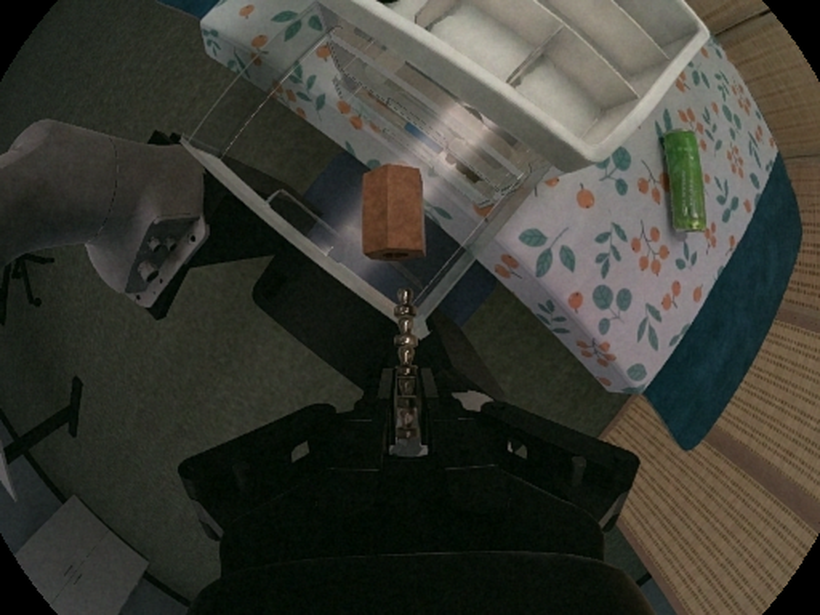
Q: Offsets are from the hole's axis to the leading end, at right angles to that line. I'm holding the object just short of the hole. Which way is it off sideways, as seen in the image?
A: Right.
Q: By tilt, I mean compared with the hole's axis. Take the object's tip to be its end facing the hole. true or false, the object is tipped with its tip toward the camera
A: false
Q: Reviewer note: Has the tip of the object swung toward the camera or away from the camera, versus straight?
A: The tip has swung 13° away from the camera.
